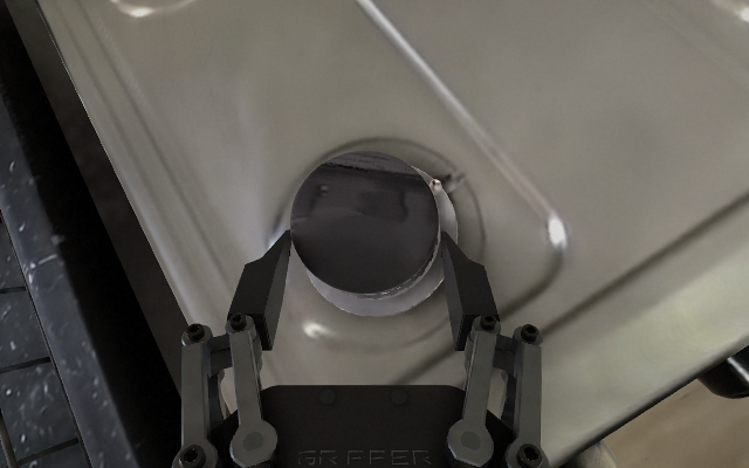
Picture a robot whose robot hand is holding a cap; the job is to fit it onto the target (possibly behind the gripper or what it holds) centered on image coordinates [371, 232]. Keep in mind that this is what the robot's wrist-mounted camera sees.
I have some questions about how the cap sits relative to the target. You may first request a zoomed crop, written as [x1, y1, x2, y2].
[200, 110, 480, 390]
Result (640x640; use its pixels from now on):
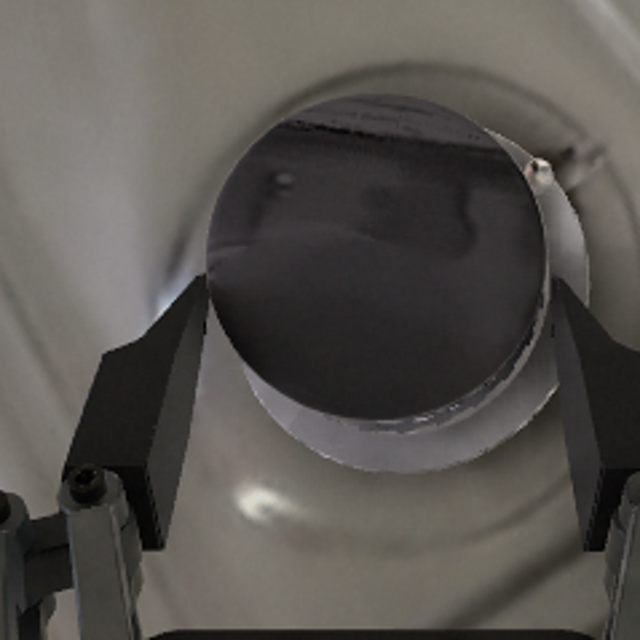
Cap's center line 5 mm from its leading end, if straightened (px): (370, 246)
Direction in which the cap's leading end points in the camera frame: [-0.01, 0.32, 0.95]
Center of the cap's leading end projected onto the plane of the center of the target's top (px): (390, 264)
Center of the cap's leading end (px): (377, 252)
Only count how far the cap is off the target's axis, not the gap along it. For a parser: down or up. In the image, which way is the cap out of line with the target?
up
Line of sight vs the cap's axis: 20.8 deg
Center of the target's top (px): (393, 280)
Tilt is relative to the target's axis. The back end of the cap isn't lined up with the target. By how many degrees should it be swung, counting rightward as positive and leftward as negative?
-14.7°
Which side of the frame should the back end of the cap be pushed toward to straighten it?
Left
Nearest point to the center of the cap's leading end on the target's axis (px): (380, 269)
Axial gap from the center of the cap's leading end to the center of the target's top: 11 mm
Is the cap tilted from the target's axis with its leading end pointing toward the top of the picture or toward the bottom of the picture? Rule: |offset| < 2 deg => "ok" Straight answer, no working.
Down
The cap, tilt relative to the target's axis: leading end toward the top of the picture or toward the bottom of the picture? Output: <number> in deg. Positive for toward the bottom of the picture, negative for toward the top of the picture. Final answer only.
+7.1
